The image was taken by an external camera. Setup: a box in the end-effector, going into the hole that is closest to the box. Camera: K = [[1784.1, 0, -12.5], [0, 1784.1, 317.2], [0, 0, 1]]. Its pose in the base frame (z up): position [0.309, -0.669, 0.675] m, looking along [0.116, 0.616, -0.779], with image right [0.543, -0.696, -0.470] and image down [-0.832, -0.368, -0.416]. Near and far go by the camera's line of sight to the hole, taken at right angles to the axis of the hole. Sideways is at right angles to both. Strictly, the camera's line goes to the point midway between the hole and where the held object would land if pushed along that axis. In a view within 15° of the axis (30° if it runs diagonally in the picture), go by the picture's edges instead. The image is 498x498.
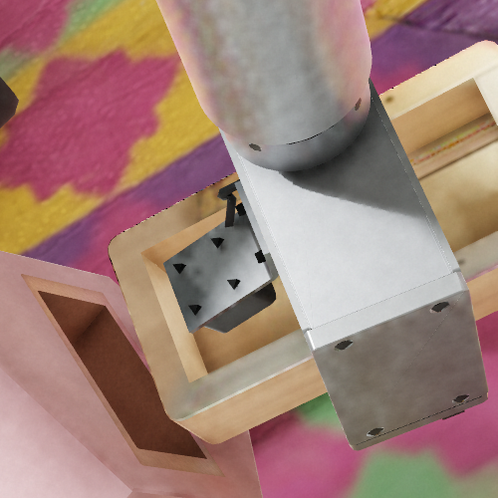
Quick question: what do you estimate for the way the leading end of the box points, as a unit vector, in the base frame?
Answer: [-0.79, 0.62, -0.04]
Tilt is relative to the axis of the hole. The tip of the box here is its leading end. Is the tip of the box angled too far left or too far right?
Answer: Too far left
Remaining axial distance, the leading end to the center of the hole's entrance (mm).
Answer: 18.3 mm
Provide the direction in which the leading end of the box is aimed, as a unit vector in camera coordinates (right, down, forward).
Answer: [-0.84, 0.44, 0.32]
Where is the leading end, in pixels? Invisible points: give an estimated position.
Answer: (154, 345)
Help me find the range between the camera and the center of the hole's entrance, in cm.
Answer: 69.8 cm
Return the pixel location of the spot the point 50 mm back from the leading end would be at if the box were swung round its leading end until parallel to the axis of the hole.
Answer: (233, 250)
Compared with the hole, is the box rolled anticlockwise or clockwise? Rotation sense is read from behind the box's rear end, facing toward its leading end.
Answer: anticlockwise
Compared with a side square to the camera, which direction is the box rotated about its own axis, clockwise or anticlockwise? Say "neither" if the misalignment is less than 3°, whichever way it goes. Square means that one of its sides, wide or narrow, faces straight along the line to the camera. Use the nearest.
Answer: clockwise
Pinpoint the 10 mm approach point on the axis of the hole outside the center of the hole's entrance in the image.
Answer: (135, 355)
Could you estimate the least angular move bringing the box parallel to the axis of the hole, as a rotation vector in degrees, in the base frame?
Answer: [-13, -15, 13]
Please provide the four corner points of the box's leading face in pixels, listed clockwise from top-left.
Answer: (104, 246), (142, 275), (204, 444), (168, 421)
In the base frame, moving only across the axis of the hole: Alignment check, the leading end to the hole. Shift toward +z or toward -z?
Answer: +z
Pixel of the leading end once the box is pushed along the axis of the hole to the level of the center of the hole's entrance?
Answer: (126, 378)
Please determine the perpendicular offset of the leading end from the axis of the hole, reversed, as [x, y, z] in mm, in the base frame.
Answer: [0.3, 2.5, 1.8]
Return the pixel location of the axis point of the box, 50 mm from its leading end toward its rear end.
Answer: (269, 286)
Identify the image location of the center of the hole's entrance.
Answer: (120, 373)
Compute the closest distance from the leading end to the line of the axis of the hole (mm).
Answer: 3.1 mm
